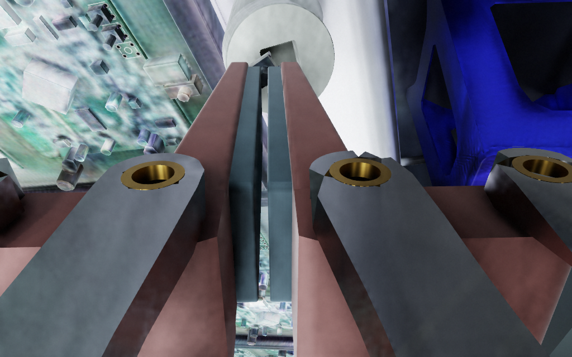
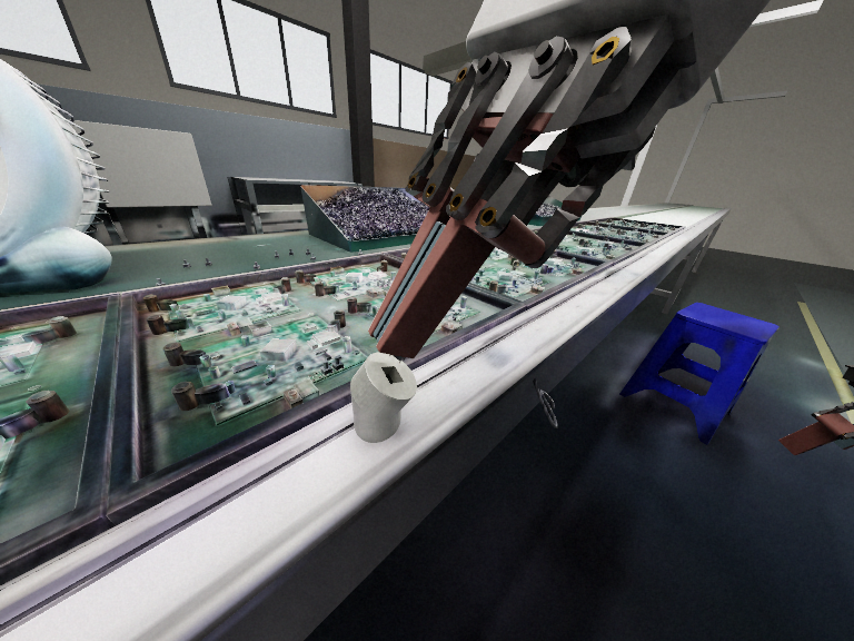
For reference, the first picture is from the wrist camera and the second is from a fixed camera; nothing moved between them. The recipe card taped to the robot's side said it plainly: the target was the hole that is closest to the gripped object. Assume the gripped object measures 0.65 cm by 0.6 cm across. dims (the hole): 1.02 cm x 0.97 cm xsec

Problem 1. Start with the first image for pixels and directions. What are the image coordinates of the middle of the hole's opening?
(281, 62)
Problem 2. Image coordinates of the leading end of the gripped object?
(264, 66)
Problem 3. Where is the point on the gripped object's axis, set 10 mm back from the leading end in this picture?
(264, 79)
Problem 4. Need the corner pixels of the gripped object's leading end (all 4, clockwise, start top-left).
(248, 65), (269, 50), (280, 67), (260, 81)
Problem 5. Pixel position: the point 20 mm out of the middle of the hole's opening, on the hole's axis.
(297, 80)
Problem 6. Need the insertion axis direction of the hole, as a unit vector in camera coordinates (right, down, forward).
[-0.19, -0.45, 0.87]
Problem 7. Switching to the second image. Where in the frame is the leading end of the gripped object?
(396, 358)
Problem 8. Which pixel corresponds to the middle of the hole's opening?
(392, 374)
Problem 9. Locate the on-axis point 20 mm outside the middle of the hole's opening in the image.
(414, 348)
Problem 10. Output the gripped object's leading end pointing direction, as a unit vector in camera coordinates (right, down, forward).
[-0.47, 0.82, 0.34]
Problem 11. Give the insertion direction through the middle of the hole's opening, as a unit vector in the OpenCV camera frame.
[-0.58, 0.71, 0.40]
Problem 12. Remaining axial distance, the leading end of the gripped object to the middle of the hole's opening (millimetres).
6.2 mm
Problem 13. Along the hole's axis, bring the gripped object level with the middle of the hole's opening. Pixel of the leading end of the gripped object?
(390, 366)
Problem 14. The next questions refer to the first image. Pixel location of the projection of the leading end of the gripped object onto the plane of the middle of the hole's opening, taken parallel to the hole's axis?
(261, 61)
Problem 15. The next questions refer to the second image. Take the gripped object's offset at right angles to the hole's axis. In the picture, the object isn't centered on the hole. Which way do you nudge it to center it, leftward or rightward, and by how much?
Rightward, 3.6 mm
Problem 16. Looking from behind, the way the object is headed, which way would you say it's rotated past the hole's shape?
Counterclockwise.
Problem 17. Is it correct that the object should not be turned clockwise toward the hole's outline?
No
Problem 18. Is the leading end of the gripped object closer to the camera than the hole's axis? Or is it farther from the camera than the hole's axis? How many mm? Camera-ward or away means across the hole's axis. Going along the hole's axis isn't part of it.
Farther, 4.3 mm
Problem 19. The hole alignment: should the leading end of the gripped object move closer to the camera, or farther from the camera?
Closer
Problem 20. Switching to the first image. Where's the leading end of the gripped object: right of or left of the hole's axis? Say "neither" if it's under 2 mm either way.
Left
